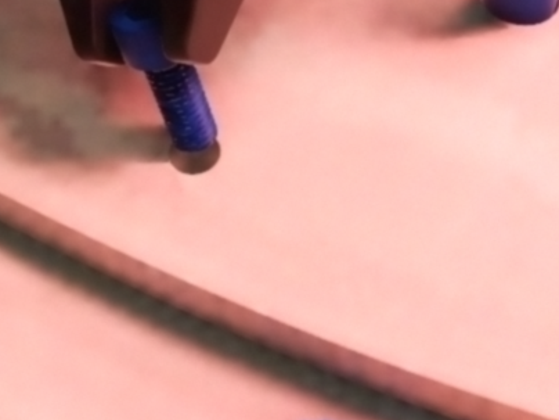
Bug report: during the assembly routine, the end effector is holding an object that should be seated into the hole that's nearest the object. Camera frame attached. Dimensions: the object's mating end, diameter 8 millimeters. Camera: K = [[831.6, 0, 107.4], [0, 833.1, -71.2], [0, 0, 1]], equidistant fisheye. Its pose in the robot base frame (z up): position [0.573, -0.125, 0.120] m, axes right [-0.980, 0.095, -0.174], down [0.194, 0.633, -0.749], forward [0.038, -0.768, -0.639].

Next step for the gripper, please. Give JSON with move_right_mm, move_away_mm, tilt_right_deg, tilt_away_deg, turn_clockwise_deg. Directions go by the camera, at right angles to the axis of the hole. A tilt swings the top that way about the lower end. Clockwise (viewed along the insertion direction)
{"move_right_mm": -0.7, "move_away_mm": -1.7, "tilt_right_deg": 9, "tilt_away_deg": -15, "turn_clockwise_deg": 0}
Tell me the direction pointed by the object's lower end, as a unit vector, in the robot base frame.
[-0.14, 0.27, -0.95]
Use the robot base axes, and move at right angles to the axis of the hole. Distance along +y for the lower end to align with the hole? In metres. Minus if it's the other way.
0.002
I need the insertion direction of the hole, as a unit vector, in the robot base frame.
[0.00, 0.00, -1.00]
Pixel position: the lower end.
(196, 137)
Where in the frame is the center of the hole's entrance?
(194, 152)
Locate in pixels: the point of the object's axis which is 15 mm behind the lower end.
(170, 71)
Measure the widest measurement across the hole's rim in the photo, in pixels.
51
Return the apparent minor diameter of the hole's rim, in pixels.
42
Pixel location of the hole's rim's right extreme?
(219, 147)
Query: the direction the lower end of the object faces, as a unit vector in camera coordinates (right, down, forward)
[0.33, 0.86, 0.40]
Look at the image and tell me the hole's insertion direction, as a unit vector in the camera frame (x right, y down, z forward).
[0.17, 0.75, 0.64]
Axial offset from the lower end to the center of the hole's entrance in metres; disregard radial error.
0.002 m
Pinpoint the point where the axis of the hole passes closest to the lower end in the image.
(193, 146)
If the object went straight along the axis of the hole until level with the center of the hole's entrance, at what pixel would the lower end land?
(197, 143)
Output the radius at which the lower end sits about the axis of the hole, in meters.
0.002
